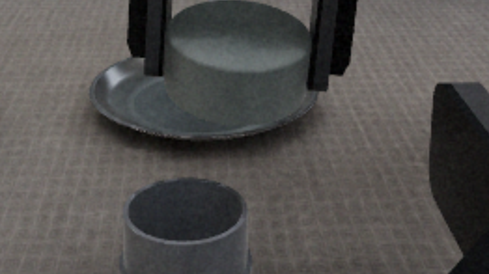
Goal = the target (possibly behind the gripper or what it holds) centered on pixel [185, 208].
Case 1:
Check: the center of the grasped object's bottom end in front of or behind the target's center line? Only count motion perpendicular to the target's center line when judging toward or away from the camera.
Behind
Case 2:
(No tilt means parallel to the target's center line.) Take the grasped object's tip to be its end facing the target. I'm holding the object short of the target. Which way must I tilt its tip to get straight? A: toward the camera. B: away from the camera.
A
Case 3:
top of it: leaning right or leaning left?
right
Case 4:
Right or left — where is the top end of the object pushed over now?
It is pushed over to the right.
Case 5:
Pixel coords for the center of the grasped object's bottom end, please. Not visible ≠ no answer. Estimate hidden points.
(234, 84)
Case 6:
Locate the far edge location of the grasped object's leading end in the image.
(233, 49)
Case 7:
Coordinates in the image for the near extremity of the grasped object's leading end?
(236, 126)
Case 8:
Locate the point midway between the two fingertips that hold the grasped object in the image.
(236, 66)
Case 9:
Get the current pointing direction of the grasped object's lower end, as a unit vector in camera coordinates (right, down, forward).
[-0.06, 0.90, 0.42]
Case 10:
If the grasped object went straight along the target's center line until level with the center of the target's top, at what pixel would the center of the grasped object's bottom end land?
(234, 186)
